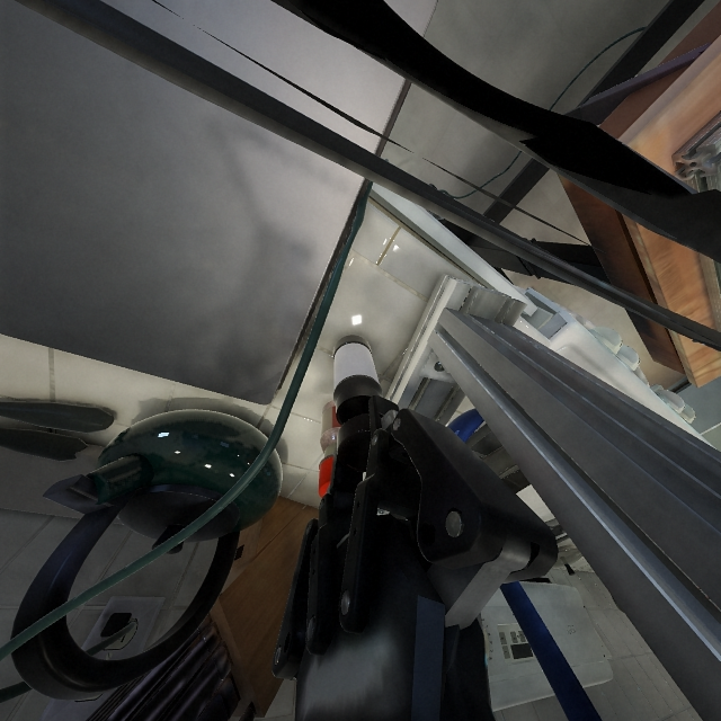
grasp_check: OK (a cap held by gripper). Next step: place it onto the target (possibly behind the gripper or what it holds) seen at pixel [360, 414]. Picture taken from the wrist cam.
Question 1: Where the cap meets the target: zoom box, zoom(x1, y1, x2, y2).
zoom(310, 400, 430, 520)
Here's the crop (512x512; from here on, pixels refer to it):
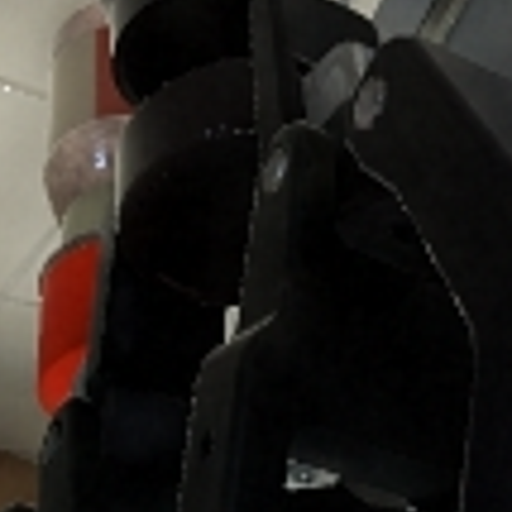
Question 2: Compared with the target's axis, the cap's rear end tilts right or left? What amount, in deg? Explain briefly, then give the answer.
Leading end at (249, 152)
10 mm back along its center line: (257, 202)
If it were straight, that would be at (258, 203)
The difference has a component of 0.4 px left
At about 6.23 px/mm, that's 0.4 / 6.23 = 0.1 mm
Its rear end leans asin(0.1 / 10) = 1° that way, so its leading end points right
Answer: 1 degree left
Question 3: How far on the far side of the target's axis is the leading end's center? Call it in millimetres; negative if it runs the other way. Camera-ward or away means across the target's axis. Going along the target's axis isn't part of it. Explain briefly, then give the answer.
Leading end at (249, 152), target at (216, 61)
Gap along the axis ≈ 23.7 mm
Pushed straight on, it lands at (232, 51)
Its miss has a component of 6.6 px towards the camera
Scale that way ≈ 3.76 px/mm
Offset = 6.6 / 3.76 = 1.8 mm
Answer: -1.8
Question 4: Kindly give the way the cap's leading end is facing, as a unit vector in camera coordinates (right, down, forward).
[-0.10, -0.51, 0.85]
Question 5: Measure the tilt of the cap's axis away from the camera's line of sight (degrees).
50
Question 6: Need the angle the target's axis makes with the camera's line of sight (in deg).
46
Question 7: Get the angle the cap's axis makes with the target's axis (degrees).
1
